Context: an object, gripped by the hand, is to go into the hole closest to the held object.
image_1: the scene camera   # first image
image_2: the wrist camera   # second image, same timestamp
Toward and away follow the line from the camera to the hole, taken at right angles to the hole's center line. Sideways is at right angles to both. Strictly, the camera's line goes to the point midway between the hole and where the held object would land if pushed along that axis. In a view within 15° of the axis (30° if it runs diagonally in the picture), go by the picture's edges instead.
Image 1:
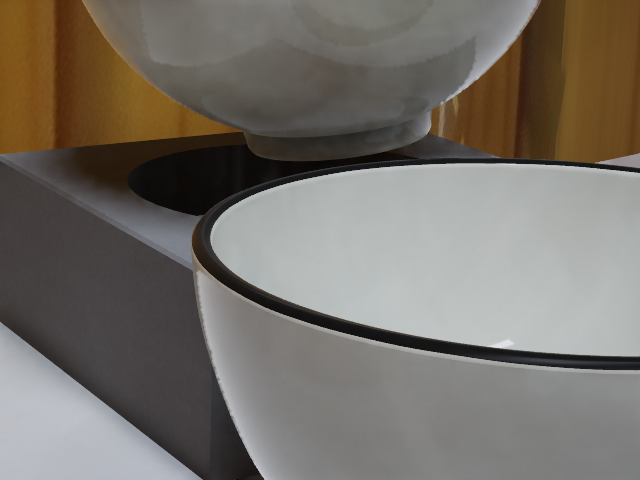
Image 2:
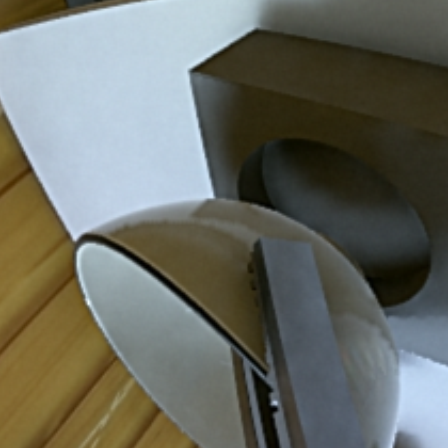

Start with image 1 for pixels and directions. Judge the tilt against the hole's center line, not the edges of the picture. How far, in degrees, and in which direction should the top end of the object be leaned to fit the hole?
8° to the right

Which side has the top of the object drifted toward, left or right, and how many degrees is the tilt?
Left, 8°

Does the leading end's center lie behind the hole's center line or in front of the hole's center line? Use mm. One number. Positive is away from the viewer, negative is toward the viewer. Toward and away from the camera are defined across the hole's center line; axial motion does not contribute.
-5.9

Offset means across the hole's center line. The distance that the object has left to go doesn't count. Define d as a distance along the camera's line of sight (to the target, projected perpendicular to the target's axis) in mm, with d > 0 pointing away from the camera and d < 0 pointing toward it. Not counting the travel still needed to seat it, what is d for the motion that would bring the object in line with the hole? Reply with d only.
5.9

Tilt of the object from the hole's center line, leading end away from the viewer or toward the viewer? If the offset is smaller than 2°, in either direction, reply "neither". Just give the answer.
neither
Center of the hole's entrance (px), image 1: (301, 181)
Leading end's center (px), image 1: (339, 139)
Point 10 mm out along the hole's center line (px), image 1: (302, 138)
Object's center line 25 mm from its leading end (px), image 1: (327, 28)
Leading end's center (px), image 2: (322, 275)
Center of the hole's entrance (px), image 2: (327, 232)
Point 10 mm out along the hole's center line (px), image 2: (313, 251)
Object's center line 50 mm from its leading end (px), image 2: (227, 370)
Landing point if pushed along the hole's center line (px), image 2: (337, 253)
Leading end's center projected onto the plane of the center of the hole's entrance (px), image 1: (337, 189)
